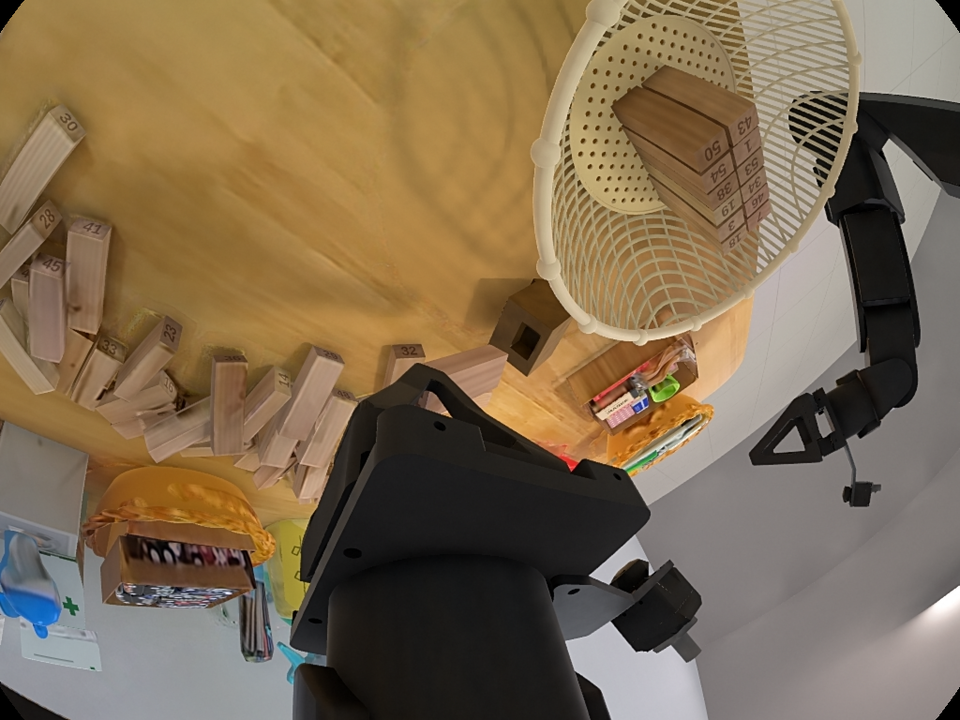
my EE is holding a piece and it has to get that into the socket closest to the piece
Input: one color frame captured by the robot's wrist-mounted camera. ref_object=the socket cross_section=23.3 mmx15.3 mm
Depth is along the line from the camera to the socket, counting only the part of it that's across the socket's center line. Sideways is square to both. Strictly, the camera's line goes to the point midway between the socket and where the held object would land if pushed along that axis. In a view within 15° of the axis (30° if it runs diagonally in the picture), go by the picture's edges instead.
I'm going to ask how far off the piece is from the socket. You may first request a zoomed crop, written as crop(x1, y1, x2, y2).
crop(430, 280, 590, 440)
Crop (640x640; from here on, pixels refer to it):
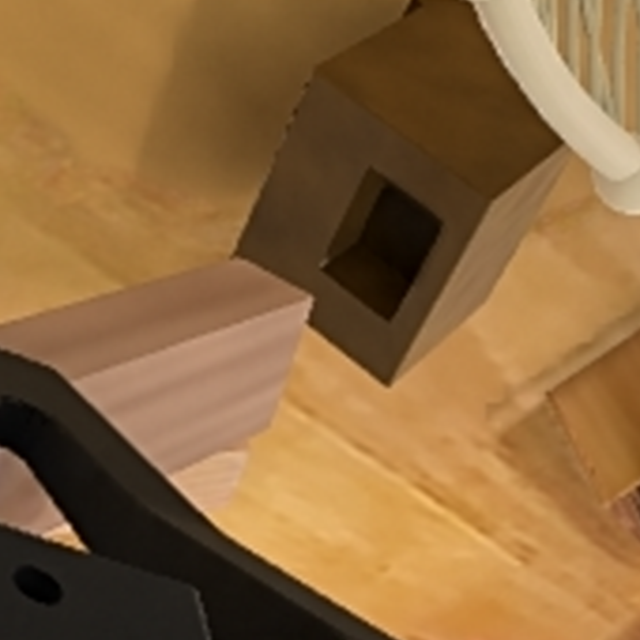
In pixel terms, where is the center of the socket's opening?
[380, 246]
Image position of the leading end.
[254, 343]
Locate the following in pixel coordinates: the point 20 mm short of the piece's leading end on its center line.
[175, 372]
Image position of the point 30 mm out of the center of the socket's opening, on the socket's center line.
[272, 327]
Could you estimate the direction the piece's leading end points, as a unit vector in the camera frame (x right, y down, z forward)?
[0.55, -0.18, 0.82]
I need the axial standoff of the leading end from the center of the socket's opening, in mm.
35.4
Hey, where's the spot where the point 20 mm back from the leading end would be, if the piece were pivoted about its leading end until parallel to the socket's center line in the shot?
[168, 407]
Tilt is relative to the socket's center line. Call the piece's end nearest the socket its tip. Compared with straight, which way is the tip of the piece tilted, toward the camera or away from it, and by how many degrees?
Away from the camera, 13°
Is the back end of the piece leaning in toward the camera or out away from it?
toward
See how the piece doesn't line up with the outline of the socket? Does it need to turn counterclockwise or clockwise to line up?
clockwise
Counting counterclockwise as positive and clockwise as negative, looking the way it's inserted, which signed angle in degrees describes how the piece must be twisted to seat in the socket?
-13°
